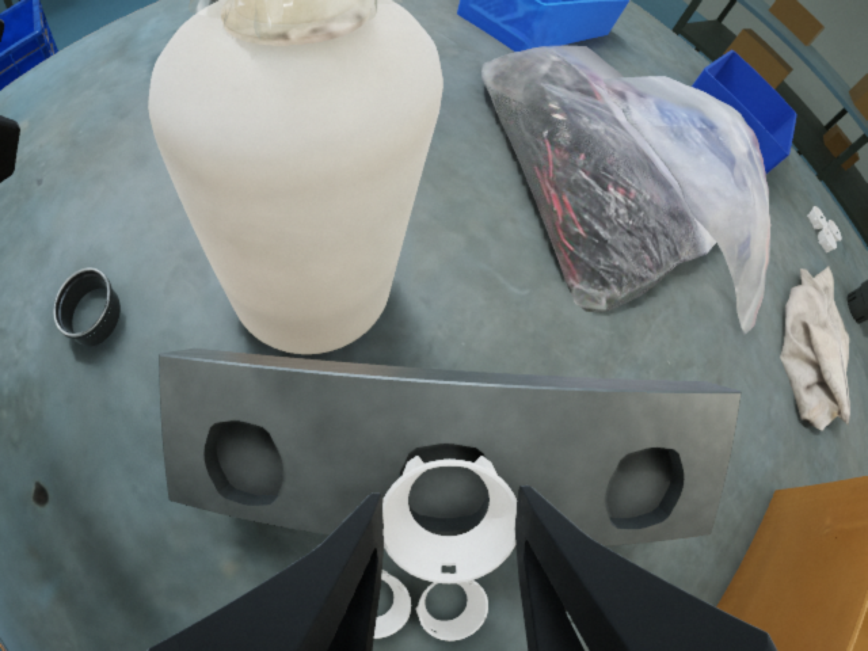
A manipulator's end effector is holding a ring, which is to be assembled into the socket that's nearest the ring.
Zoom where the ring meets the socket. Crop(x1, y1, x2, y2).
crop(360, 310, 600, 550)
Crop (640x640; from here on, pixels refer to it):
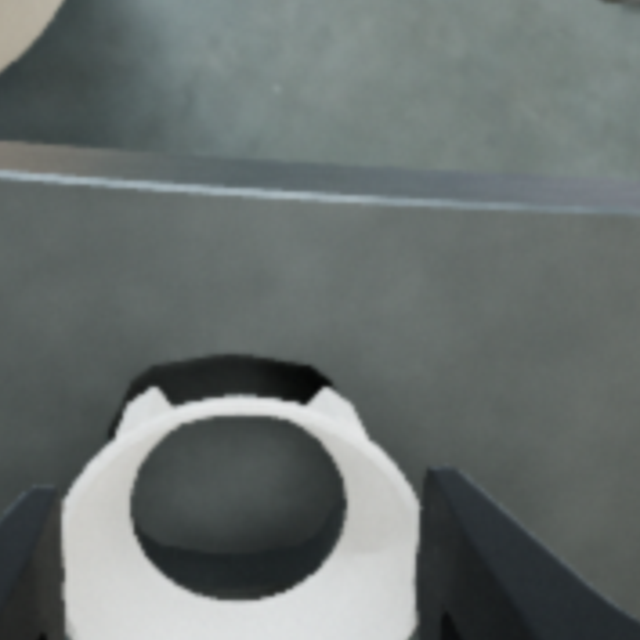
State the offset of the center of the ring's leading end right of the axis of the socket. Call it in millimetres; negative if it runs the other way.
1
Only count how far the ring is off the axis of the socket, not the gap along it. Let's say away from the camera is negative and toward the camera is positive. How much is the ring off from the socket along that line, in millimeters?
+5 mm
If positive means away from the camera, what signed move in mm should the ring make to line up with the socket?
+5 mm
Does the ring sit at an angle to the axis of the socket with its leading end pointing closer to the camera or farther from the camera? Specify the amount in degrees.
farther, 1.5 degrees
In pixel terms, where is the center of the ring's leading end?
(238, 509)
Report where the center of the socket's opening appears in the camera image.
(231, 476)
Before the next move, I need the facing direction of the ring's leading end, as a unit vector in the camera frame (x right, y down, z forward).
[0.02, -0.01, 1.00]
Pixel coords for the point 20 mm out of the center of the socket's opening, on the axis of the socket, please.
(231, 544)
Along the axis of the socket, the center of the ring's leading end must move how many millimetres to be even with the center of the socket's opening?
22 mm
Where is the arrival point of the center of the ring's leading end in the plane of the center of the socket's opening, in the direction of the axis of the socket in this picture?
(237, 440)
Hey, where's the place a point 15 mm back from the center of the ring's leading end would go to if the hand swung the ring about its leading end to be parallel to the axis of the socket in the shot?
(239, 570)
